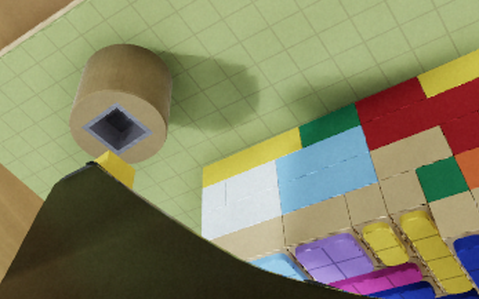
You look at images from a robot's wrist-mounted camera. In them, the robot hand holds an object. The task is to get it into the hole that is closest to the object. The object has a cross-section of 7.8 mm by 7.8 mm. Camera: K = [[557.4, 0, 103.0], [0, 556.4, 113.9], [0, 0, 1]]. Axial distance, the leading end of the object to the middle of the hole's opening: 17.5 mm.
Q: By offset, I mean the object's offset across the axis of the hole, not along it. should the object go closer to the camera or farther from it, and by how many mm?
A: farther from the camera, 5 mm
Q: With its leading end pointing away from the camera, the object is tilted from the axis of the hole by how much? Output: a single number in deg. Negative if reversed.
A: 0
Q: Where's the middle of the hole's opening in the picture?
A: (117, 130)
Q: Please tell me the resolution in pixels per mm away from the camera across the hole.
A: 2.9
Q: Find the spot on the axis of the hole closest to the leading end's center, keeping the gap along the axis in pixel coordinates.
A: (107, 181)
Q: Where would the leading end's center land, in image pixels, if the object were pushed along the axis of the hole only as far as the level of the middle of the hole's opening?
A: (120, 116)
